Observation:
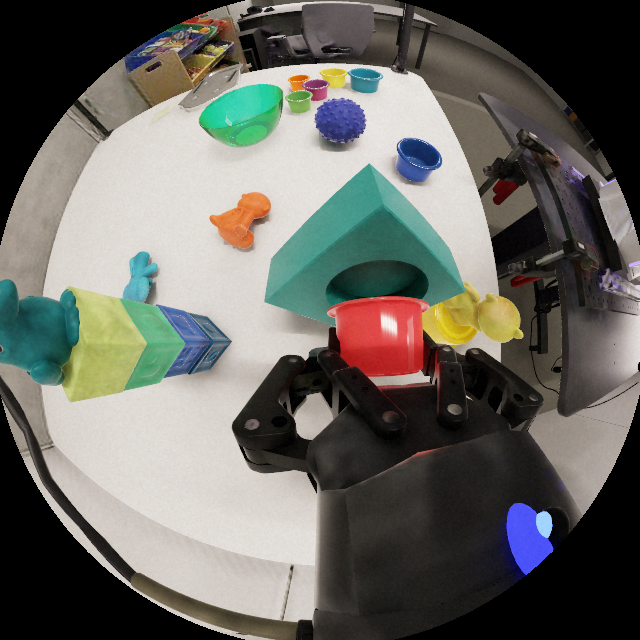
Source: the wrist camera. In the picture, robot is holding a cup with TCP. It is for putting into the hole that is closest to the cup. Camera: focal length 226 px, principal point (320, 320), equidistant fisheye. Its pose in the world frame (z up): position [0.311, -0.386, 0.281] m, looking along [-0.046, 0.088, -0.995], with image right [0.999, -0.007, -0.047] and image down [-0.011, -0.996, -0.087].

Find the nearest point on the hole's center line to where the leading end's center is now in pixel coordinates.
(379, 308)

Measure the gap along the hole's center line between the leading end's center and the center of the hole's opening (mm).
11.5 mm

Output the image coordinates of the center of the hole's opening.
(377, 293)

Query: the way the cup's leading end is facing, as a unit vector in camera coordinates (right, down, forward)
[-0.01, -0.99, 0.16]

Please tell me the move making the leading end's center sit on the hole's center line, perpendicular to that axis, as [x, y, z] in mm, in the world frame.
[0.8, 0.1, 0.3]

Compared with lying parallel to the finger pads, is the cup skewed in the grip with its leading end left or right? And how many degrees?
0°

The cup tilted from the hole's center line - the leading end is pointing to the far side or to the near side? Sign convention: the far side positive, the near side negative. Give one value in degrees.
-16

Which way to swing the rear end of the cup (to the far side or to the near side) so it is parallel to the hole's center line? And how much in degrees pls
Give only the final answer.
Near side, 16°

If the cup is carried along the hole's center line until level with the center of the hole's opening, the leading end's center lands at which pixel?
(376, 294)

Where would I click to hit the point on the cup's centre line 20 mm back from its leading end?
(379, 337)

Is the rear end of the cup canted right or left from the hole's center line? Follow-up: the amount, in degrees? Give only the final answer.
Left, 3°

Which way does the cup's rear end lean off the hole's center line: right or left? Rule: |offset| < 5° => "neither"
neither

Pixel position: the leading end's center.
(378, 308)

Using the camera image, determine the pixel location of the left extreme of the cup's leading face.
(329, 311)

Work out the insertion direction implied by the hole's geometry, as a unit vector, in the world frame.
[0.00, 0.94, -0.35]

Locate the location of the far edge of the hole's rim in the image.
(380, 316)
